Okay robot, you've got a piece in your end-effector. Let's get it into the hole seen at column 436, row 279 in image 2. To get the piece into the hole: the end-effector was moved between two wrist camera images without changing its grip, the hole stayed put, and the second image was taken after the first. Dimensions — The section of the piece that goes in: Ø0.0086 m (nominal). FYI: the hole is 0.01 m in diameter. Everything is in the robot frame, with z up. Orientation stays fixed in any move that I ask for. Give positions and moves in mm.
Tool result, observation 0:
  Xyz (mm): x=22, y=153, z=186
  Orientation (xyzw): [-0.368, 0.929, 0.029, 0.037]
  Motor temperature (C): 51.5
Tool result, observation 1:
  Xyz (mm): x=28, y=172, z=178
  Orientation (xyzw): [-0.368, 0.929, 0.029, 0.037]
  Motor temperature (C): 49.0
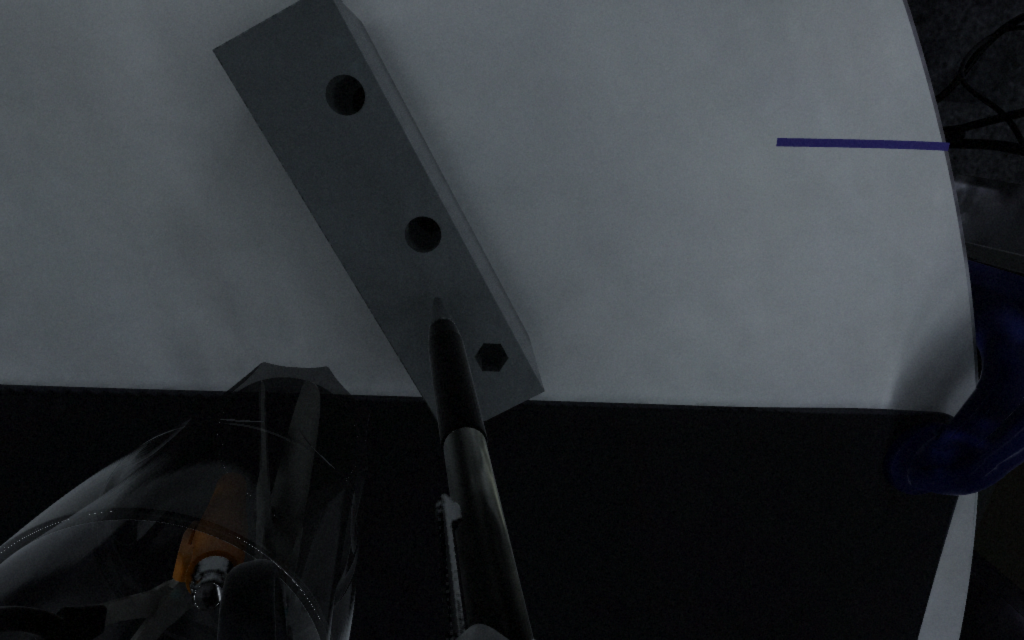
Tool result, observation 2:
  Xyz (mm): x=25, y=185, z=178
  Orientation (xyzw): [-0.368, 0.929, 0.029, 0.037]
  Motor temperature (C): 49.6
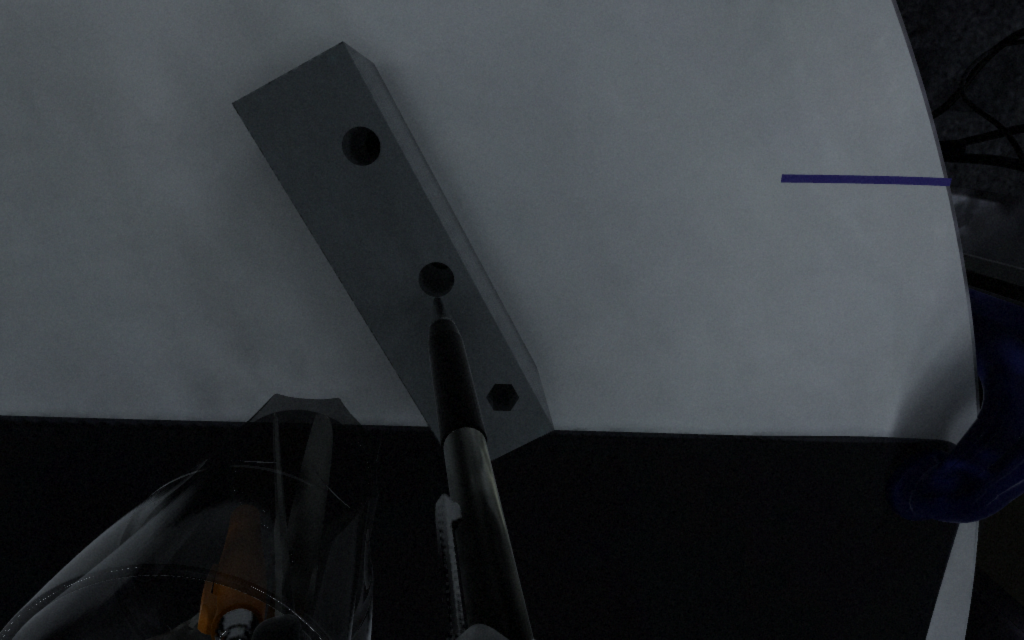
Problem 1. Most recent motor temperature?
49.6 C

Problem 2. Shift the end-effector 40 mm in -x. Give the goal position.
x=-15, y=185, z=178
